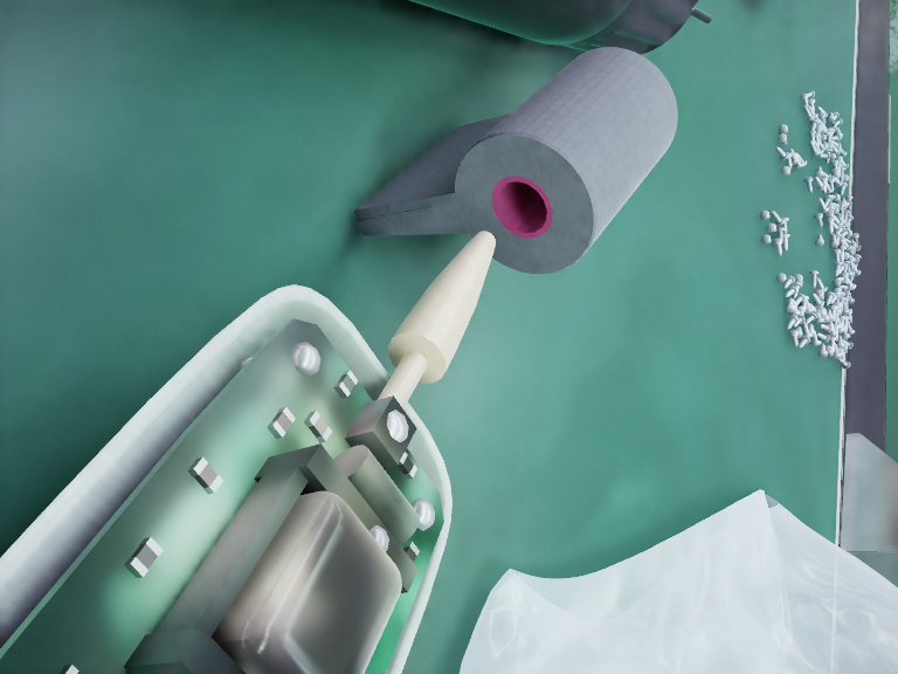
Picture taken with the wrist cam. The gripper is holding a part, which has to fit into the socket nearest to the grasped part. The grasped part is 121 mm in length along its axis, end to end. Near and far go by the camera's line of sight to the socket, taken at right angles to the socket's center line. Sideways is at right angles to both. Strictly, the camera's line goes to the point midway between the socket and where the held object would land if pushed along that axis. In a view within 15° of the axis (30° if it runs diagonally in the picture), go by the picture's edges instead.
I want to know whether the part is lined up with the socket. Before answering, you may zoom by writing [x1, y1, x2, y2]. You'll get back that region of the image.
[320, 130, 620, 430]
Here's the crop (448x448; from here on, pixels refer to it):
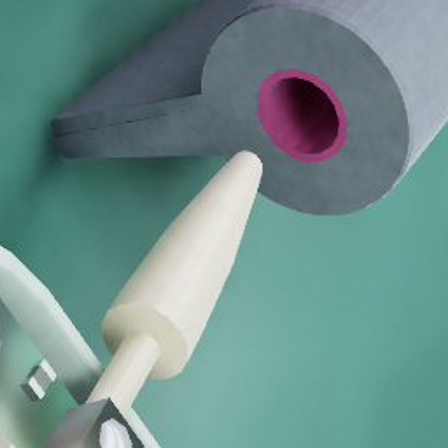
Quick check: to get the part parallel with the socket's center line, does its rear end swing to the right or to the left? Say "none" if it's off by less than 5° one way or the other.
Left
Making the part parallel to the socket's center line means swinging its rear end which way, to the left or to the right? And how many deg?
8° left
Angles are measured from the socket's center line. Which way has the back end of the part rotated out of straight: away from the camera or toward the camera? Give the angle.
Toward the camera, 6°
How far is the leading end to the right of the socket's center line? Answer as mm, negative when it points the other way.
-0.4
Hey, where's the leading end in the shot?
(247, 165)
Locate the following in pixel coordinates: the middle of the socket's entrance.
(301, 116)
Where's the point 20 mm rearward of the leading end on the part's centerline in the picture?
(166, 304)
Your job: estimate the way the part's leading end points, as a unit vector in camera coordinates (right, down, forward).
[0.32, -0.59, 0.74]
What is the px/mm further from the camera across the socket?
9.0
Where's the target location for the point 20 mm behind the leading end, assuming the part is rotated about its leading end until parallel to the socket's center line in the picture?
(122, 294)
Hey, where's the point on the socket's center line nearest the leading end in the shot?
(252, 167)
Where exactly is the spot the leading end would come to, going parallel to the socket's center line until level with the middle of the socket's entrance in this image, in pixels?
(296, 114)
